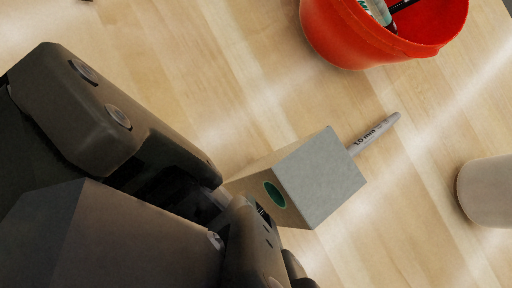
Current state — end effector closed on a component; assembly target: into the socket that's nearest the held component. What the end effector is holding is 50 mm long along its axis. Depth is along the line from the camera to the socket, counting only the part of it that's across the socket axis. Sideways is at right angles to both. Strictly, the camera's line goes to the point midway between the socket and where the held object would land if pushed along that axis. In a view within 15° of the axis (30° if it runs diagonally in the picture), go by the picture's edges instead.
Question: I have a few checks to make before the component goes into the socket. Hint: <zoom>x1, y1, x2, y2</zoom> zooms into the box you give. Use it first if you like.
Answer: <zoom>230, 150, 330, 250</zoom>
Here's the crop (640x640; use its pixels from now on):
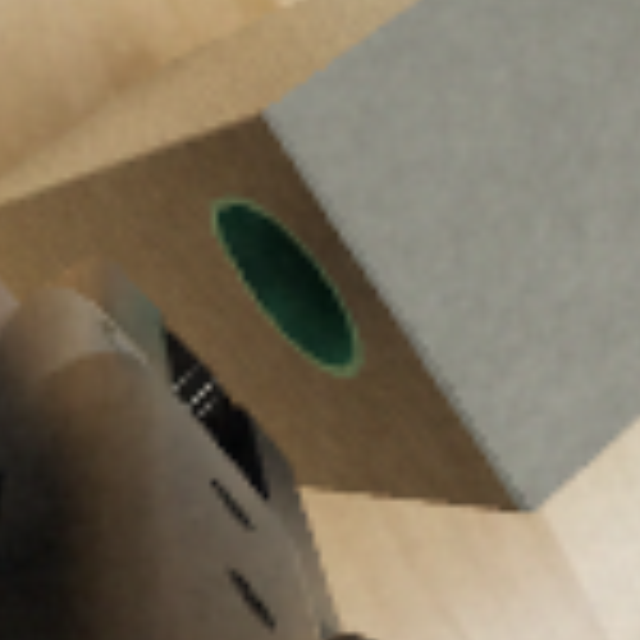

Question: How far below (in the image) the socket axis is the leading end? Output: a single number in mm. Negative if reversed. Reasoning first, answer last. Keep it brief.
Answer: Leading end at (180, 367), socket at (283, 283)
Gap along the axis ≈ 10.6 mm
Pushed straight in, it lands at (286, 286)
Its miss has a component of 4.8 px down in the image
Scale that way ≈ 13.14 px/mm
Offset = 4.8 / 13.14 = 0.4 mm
=> +0.4

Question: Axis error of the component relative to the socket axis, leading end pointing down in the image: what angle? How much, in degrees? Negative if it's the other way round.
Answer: -7

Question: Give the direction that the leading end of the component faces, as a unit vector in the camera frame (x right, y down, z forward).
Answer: [0.70, -0.61, 0.38]

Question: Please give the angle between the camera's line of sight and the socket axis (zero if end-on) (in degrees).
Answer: 70 degrees

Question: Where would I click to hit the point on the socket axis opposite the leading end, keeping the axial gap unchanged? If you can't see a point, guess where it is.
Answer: (177, 364)
